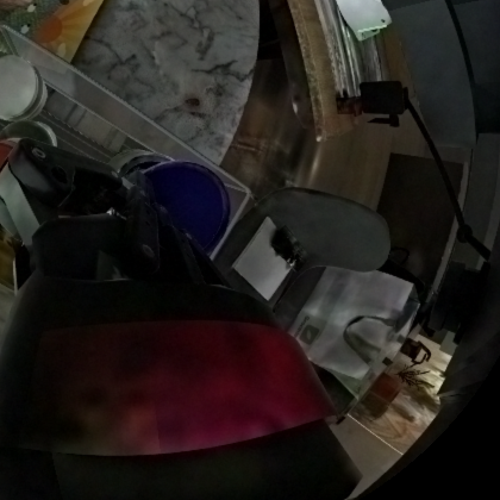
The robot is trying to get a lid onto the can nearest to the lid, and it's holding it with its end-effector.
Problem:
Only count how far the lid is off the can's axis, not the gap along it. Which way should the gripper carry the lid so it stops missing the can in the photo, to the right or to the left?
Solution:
It should carry it to the right.

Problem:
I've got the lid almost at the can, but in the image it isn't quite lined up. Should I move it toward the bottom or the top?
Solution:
bottom

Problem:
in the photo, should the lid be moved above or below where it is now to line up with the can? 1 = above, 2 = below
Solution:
2

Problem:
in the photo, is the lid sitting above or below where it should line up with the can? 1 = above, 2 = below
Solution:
1

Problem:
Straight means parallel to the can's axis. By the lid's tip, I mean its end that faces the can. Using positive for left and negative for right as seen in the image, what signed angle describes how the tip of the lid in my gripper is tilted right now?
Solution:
-7°

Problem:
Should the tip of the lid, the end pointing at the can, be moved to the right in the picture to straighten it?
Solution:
No

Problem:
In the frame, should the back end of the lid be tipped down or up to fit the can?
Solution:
up
